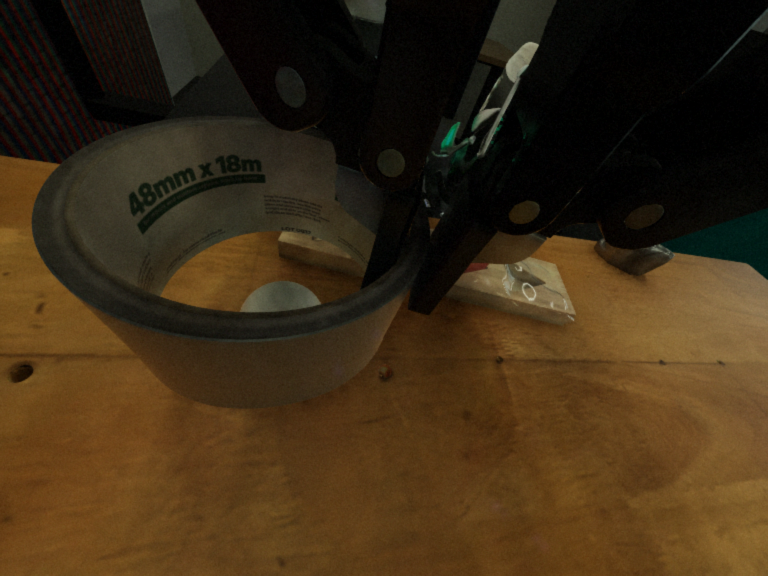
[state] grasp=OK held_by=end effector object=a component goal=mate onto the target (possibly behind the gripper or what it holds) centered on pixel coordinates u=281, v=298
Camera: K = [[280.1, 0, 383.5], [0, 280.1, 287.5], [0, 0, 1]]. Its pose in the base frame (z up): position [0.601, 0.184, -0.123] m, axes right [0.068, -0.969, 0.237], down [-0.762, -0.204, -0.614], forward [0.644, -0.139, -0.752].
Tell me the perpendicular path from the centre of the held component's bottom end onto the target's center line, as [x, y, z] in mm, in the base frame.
[4.7, 0.2, 0.0]

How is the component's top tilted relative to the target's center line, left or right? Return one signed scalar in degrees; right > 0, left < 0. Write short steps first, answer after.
Bottom at (278, 293)
30 mm back along its center line: (274, 238)
If it were straight, that would be at (273, 238)
The difference has a component of 0.2 px right
At about 3.3 px/mm, that's 0.2 / 3.3 = 0.1 mm
Its top leans asin(0.1 / 30) = 0° that way
Final answer: 0

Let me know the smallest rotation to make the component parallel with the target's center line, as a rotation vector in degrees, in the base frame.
[0, 0, 0]

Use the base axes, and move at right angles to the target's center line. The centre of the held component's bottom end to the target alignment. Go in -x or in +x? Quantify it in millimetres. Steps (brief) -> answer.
Move right ≈ 1.3 mm, along [0.34, -0.94, 0.00]
Move away from the camera ≈ 4.5 mm, along [0.94, 0.34, 0.00]
x: 1.3 × 0.34 + 4.5 × 0.94 = 4.7 mm
Final answer: +x, 4.7 mm

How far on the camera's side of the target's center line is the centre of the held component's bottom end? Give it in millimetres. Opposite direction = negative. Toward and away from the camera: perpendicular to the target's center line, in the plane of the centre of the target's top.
4.5

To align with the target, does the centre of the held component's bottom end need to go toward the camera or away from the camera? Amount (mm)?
Away, 4.5 mm

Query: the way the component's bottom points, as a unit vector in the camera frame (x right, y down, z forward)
[-0.24, 0.61, 0.75]

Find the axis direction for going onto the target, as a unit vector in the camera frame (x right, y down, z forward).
[-0.24, 0.61, 0.75]

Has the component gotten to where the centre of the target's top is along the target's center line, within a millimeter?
No

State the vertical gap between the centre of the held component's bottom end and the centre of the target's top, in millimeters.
9.5 mm

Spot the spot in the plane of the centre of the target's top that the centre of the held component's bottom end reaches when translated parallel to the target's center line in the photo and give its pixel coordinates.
(279, 307)
